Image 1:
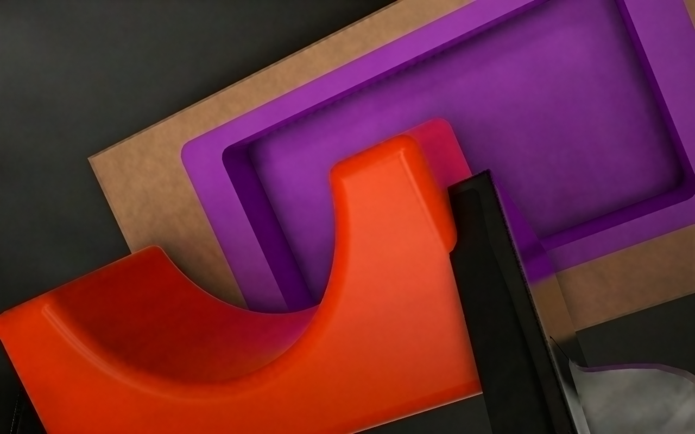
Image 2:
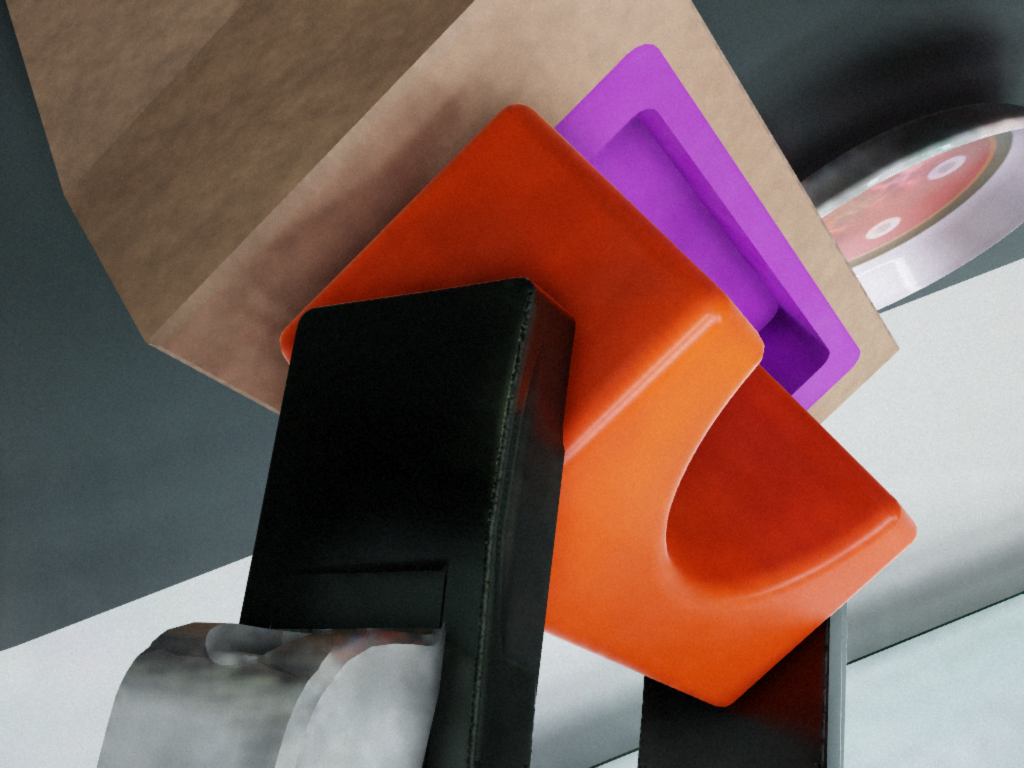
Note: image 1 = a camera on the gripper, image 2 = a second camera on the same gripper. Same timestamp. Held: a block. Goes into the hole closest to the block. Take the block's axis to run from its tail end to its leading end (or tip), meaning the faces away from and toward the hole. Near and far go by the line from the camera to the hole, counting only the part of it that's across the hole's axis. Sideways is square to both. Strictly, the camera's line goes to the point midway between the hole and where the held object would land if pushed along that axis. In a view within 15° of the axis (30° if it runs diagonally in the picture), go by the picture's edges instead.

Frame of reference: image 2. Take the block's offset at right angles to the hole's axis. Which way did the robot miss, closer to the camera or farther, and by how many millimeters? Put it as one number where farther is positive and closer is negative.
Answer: -24.3 mm
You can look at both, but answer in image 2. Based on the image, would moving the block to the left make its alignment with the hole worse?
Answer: Yes
